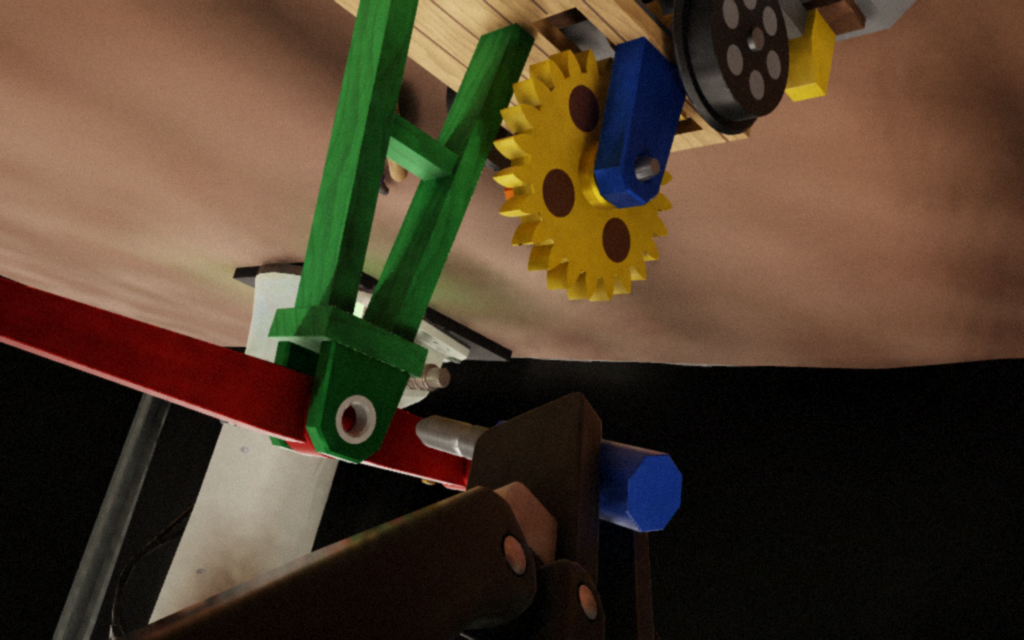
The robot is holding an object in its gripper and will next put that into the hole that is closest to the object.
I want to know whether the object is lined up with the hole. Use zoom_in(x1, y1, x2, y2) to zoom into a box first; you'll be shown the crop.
zoom_in(320, 270, 560, 510)
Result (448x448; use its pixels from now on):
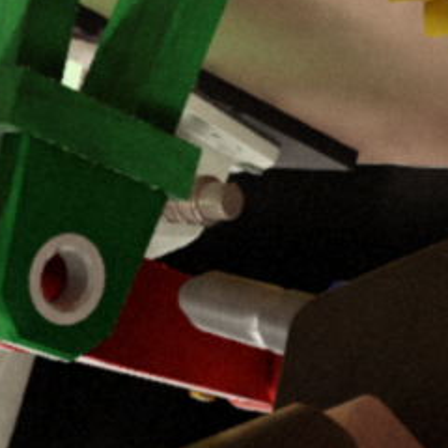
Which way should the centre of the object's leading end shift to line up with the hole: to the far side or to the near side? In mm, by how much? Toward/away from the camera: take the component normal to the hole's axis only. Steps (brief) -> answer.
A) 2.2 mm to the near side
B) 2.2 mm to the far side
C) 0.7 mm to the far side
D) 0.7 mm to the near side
Leading end at (194, 296), hole at (67, 279)
Gap along the axis ≈ 29.3 mm
Pushed straight in, it lands at (52, 282)
Its miss has a component of 13.9 px to the near side
Scale that way ≈ 6.32 px/mm
Offset = 13.9 / 6.32 = 2.2 mm
Answer: B
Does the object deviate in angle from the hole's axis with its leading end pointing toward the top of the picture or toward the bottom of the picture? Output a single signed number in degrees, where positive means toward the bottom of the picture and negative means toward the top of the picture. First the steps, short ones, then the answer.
Leading end at (194, 296)
10 mm back along its center line: (239, 308)
If it were straight, that would be at (250, 301)
The difference has a component of 8.0 px toward the bottom of the picture
At about 8.86 px/mm, that's 8.0 / 8.86 = 0.9 mm
Its tail end leans asin(0.9 / 10) = 5° that way, so its leading end points toward the top of the picture
Answer: -5
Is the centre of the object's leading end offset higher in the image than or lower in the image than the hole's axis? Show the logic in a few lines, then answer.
Leading end at (194, 296), hole at (67, 279)
Gap along the axis ≈ 29.3 mm
Pushed straight in, it lands at (52, 282)
Its miss has a component of 5.0 px toward the bottom of the picture
Scale that way ≈ 7.67 px/mm
Offset = 5.0 / 7.67 = 0.7 mm
Answer: lower
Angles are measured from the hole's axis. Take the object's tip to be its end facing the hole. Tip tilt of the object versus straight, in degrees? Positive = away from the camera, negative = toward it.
+8°
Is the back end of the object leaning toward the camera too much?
Yes
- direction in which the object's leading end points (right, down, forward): [-0.59, -0.04, 0.81]
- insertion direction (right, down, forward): [-0.71, 0.03, 0.71]
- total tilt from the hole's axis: 10°
